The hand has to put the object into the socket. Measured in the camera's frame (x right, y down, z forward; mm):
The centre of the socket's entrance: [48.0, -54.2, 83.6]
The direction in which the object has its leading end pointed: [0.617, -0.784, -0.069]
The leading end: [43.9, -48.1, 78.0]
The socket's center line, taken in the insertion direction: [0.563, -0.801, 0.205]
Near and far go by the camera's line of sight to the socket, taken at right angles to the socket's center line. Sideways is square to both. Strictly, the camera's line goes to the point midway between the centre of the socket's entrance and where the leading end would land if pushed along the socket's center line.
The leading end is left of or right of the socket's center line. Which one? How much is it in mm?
0.6 mm right
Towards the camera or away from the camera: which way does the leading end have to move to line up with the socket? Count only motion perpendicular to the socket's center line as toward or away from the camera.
Away
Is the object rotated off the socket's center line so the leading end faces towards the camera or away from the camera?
Towards
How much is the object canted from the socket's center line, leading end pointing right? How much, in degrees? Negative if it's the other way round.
5.1
